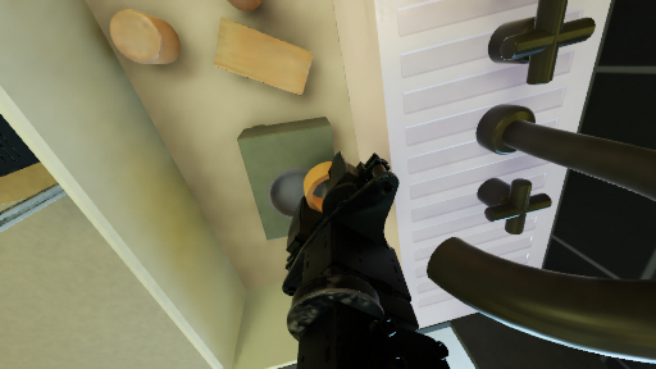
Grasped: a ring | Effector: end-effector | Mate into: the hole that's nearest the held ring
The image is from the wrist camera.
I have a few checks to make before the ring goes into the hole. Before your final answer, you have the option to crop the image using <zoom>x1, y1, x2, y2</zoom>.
<zoom>220, 100, 410, 290</zoom>
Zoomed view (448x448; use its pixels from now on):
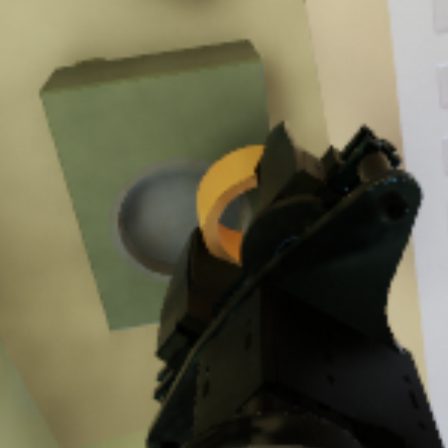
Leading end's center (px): (255, 196)
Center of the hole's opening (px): (181, 224)
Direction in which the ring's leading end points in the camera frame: [-0.22, -0.59, 0.77]
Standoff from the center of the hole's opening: 10.1 mm
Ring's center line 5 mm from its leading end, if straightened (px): (257, 202)
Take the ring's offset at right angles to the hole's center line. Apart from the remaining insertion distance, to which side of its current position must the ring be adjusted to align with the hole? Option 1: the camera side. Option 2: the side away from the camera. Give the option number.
2
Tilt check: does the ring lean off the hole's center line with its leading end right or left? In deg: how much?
Left, 4 degrees
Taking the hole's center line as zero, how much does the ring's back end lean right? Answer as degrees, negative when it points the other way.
+4
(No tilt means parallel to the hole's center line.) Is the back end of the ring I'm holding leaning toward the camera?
No.
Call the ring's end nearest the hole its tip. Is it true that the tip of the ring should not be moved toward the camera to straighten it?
Yes
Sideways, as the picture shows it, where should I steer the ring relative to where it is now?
Further left
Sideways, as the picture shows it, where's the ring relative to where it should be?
Too far right
